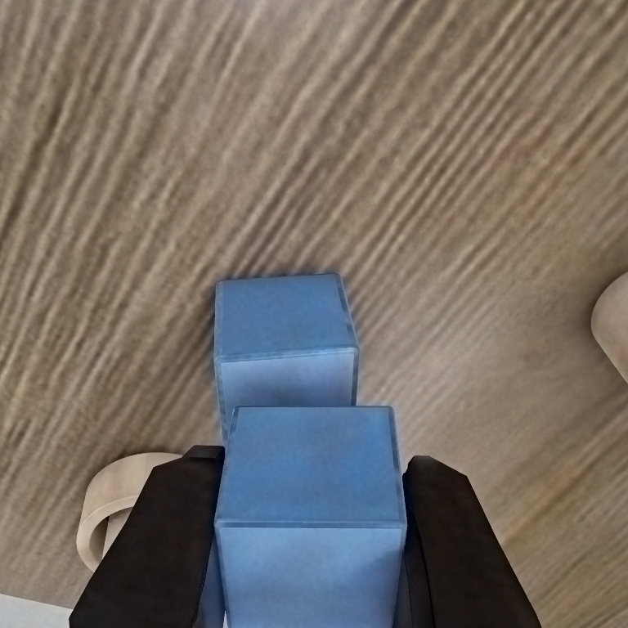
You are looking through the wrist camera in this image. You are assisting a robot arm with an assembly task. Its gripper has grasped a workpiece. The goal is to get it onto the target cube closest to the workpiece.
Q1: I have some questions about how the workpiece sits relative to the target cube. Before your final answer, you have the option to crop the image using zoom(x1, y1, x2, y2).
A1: zoom(160, 268, 520, 628)
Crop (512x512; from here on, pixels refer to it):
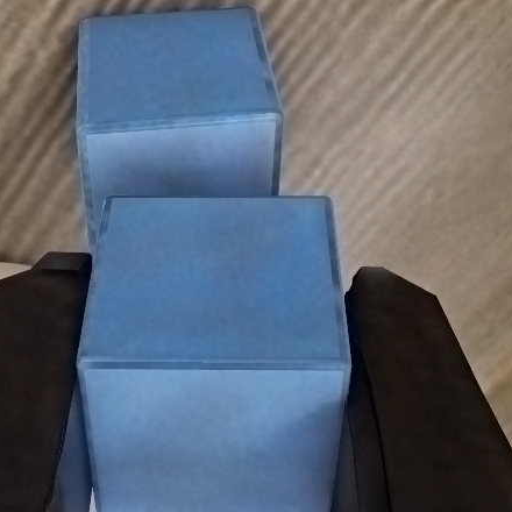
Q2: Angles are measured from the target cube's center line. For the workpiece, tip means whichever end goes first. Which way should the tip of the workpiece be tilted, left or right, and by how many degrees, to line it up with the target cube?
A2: Left, 7 degrees
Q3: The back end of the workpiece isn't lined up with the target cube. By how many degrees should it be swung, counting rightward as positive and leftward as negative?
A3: +7°
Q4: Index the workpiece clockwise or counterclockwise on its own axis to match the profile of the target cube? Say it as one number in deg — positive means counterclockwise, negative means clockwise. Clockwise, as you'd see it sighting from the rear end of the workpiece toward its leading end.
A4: 0
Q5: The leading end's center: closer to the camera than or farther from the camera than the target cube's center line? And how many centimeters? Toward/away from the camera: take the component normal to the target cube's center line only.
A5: farther, 0.2 cm
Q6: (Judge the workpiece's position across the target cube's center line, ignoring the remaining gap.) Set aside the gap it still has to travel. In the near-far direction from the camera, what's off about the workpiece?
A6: It's too far from the camera.
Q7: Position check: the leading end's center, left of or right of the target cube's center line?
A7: right
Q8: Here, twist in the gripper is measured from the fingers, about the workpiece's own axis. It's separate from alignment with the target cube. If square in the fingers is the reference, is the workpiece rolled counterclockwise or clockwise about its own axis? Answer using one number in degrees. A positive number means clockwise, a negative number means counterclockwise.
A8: -1
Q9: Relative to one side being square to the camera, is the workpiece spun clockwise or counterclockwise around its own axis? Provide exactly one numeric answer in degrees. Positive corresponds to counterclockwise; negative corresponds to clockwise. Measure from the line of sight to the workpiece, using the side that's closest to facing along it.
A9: 1
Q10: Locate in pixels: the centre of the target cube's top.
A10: (183, 202)
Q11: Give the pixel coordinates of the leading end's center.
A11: (218, 273)
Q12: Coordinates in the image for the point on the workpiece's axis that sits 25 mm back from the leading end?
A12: (214, 434)
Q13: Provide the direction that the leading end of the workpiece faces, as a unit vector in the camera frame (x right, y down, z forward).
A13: [0.02, -0.57, 0.82]
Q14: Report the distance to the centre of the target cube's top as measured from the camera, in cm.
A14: 14.4 cm
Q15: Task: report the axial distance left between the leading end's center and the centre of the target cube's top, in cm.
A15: 1.3 cm
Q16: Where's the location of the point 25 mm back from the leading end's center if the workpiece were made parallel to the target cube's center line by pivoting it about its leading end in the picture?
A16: (240, 435)
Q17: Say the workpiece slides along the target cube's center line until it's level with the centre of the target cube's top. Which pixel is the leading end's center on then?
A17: (209, 209)
